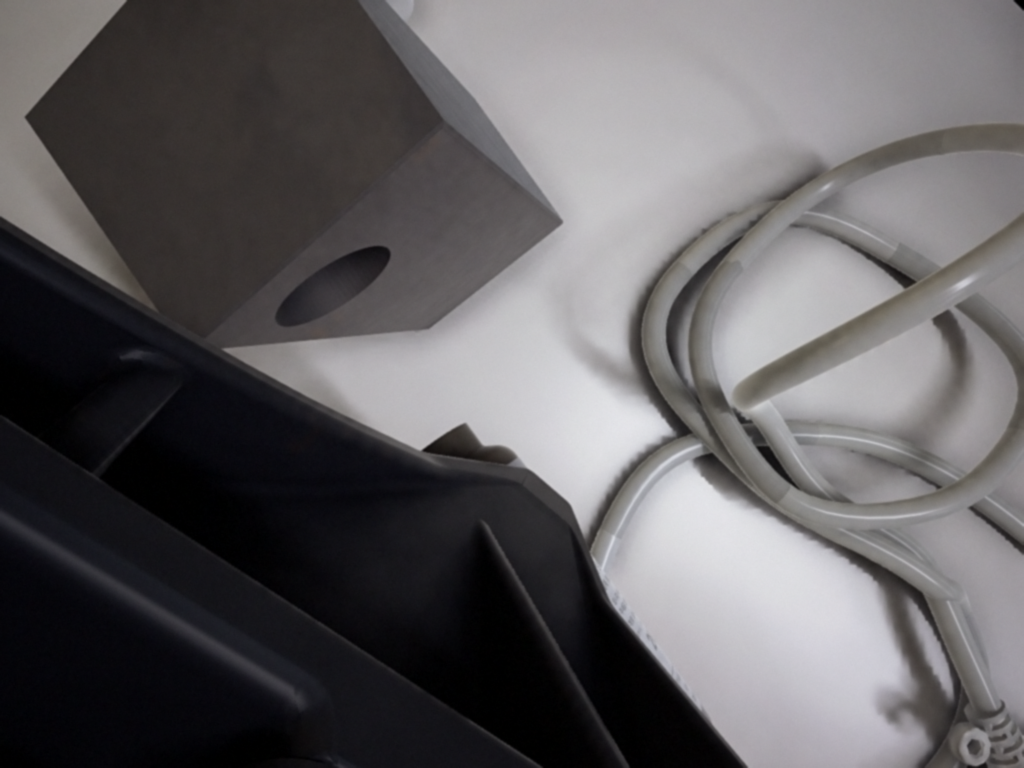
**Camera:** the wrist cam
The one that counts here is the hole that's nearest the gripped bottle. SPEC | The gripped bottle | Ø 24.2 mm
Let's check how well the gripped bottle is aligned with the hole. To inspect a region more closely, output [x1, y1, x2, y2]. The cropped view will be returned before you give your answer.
[210, 230, 560, 580]
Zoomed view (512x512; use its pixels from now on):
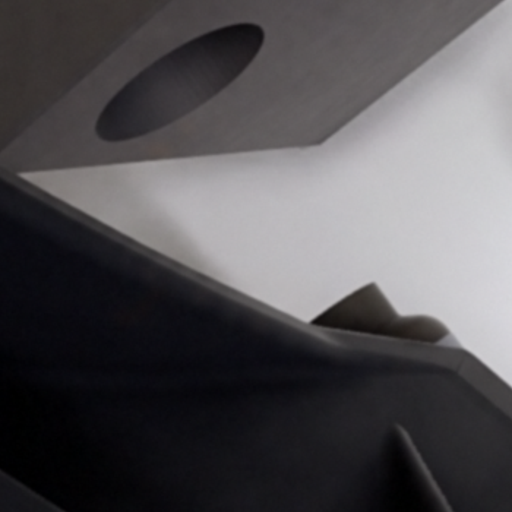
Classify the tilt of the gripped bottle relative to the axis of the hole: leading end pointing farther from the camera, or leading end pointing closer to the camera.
Farther
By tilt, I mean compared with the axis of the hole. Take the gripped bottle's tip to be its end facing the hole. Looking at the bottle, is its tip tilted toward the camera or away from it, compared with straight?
away
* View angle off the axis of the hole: 72°
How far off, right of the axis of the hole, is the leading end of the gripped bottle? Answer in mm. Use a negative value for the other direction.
-3
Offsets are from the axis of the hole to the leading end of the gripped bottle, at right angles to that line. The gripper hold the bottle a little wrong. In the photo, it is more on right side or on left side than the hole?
Left side
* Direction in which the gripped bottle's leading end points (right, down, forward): [-0.60, -0.80, 0.11]
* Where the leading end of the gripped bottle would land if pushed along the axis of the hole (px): (163, 91)
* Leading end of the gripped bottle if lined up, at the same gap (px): (340, 308)
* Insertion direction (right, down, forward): [-0.58, -0.81, 0.04]
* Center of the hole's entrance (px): (182, 84)
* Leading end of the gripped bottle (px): (324, 320)
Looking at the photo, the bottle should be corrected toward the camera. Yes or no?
No
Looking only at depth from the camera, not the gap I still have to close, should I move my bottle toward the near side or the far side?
Toward the far side.
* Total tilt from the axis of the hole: 4°
